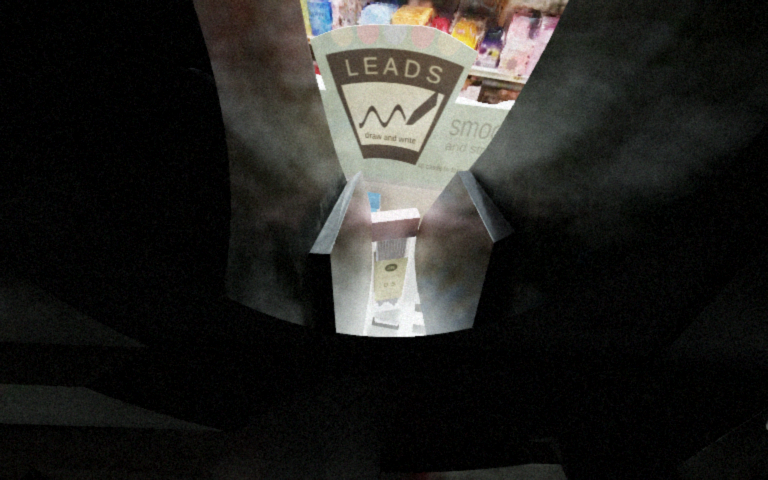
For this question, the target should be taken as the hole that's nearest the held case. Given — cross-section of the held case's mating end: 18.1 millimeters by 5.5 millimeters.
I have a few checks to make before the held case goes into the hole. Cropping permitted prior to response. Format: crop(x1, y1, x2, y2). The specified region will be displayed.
crop(330, 230, 460, 360)
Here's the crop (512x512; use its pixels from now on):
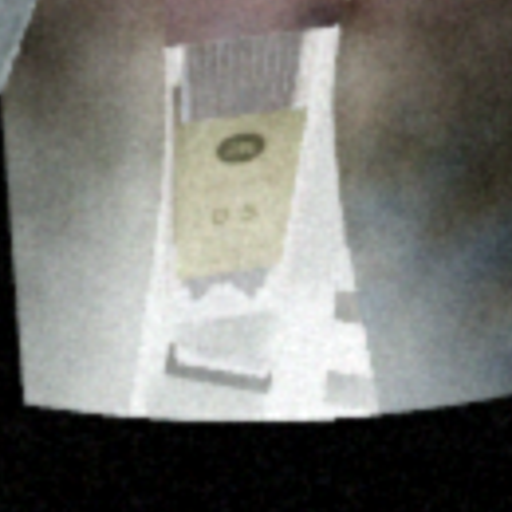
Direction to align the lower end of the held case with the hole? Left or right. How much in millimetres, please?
right, 0.3 mm
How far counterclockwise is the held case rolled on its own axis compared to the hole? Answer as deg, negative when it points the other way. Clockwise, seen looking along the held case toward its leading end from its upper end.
20
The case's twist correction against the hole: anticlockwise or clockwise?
The twist correction is clockwise.
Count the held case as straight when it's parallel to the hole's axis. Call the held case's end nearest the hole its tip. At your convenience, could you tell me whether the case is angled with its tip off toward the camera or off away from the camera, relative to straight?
Toward
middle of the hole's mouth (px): [218, 367]
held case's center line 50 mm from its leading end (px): [238, 94]
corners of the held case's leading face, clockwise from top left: [155, 293], [278, 274], [287, 309], [161, 329]
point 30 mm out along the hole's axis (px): [223, 296]
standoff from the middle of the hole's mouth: 27.6 mm
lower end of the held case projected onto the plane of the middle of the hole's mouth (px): [217, 366]
